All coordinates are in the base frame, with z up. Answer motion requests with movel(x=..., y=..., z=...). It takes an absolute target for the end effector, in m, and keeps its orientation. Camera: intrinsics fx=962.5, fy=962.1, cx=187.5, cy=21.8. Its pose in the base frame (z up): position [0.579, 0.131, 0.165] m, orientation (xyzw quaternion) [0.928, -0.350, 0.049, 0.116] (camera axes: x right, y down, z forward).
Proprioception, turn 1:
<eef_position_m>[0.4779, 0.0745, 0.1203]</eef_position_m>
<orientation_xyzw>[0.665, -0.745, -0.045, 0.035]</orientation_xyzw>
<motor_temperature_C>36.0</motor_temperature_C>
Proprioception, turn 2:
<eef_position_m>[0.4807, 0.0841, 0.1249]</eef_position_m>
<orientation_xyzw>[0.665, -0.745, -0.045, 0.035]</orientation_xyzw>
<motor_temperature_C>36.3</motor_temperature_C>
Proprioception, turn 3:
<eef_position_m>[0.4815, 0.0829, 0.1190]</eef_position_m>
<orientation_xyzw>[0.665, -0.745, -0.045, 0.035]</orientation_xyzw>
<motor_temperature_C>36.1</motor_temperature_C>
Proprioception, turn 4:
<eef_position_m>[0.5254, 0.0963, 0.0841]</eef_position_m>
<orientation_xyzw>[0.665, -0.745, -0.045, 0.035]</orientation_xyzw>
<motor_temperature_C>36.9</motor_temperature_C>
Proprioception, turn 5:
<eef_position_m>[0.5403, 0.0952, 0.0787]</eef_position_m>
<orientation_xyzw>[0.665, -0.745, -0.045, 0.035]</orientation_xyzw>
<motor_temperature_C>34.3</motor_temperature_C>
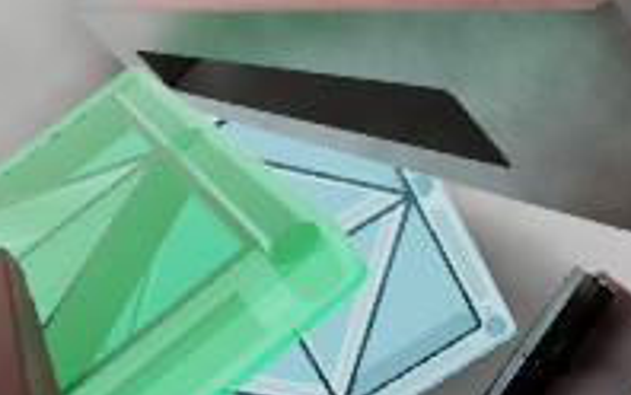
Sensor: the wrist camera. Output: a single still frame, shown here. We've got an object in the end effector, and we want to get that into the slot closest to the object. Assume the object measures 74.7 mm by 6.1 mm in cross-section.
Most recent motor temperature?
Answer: 34.3 C
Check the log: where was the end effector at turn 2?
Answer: [0.4807, 0.0841, 0.1249]
